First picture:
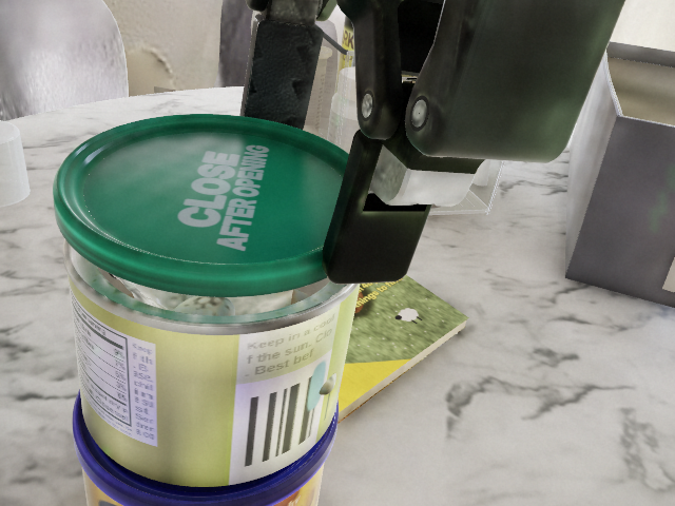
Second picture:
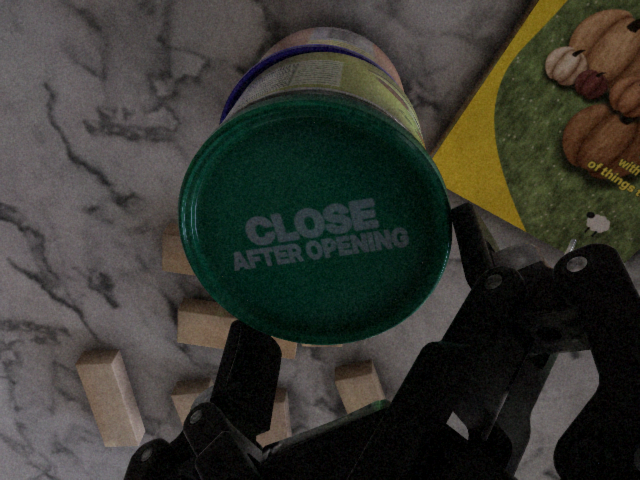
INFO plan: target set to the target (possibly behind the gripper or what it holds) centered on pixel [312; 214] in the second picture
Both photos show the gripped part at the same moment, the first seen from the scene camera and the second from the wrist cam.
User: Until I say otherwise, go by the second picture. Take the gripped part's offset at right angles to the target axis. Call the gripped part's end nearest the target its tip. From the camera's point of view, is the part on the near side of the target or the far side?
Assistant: The near side.
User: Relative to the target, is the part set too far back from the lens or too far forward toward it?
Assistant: Too far forward toward the lens, 0.6 mm.
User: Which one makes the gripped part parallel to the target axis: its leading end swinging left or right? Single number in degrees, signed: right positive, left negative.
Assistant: -3
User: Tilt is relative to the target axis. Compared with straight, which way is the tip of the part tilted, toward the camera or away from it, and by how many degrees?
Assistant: Toward the camera, 2°
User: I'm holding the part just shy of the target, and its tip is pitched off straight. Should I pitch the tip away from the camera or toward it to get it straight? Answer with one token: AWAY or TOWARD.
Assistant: AWAY
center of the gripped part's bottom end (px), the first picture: x=223, y=199
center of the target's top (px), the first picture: x=222, y=234
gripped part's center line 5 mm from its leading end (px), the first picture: x=223, y=184
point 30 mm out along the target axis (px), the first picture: x=224, y=136
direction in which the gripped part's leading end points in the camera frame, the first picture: [-0.13, 0.82, 0.56]
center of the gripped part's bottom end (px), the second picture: x=314, y=227
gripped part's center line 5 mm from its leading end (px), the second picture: x=312, y=234
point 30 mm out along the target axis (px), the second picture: x=305, y=257
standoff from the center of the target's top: 10.5 mm
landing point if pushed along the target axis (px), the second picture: x=316, y=213
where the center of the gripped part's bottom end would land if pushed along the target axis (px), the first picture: x=222, y=232
